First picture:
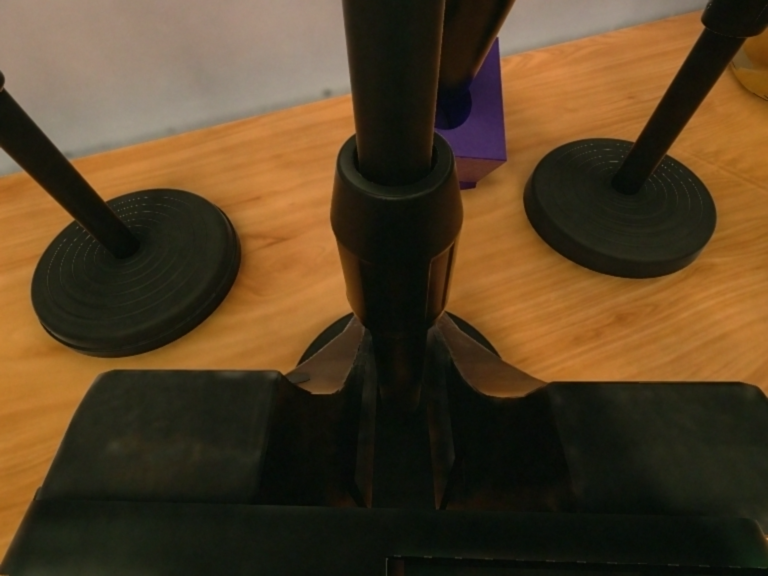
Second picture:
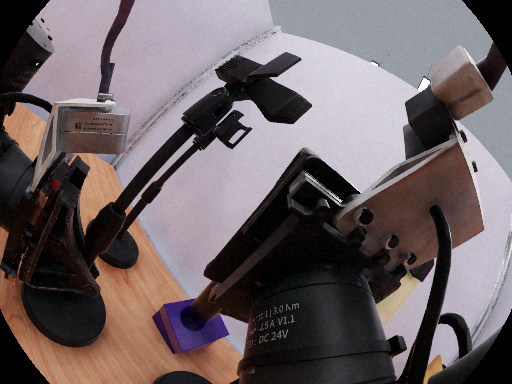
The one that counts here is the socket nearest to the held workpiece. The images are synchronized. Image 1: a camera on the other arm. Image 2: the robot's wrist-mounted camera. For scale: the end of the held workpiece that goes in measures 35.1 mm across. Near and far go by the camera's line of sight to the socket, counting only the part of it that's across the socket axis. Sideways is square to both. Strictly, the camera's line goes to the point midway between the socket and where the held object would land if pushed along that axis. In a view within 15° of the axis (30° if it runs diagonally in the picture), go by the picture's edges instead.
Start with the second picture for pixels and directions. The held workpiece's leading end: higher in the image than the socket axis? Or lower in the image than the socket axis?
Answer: Higher

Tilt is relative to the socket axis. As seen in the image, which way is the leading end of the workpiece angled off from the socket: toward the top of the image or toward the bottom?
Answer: bottom
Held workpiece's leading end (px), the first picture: (440, 73)
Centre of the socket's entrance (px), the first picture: (441, 97)
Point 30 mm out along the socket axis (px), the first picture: (466, 63)
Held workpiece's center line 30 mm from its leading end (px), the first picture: (459, 27)
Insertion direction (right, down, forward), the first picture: [-0.27, 0.09, 0.96]
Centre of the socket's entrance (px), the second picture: (193, 318)
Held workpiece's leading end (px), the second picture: (199, 313)
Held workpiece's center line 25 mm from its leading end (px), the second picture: (207, 306)
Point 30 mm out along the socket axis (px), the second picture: (201, 313)
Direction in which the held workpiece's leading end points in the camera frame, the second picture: [-0.57, 0.76, 0.31]
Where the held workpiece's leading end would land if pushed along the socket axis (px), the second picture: (197, 314)
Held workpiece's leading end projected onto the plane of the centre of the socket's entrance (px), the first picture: (434, 82)

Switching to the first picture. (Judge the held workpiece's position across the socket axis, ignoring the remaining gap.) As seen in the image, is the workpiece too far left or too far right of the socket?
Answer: Too far left

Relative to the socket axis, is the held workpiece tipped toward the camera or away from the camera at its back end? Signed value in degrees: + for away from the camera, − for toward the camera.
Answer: 0.4
